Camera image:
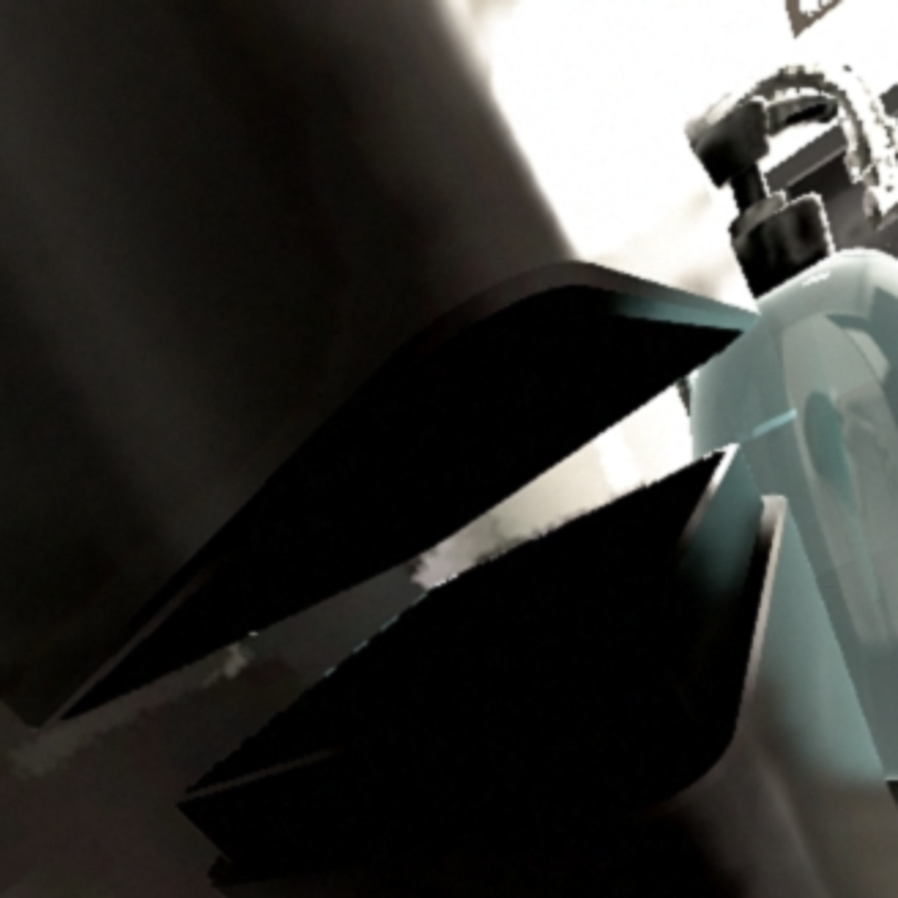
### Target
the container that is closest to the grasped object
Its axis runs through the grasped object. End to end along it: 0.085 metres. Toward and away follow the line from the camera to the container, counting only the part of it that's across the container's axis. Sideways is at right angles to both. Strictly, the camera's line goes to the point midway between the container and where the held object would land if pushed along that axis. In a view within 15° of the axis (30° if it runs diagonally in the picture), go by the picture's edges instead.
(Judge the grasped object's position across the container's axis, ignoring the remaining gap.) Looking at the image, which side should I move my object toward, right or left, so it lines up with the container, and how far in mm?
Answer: Left, 2.3 mm
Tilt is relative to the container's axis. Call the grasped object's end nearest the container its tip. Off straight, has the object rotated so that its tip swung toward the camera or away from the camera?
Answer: Toward the camera
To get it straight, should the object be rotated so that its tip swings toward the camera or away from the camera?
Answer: Away from the camera
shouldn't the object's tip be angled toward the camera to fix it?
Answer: no
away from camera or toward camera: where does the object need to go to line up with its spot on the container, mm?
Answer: away from camera, 3.6 mm
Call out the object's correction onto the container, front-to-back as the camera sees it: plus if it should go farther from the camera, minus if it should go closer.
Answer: +3.6 mm
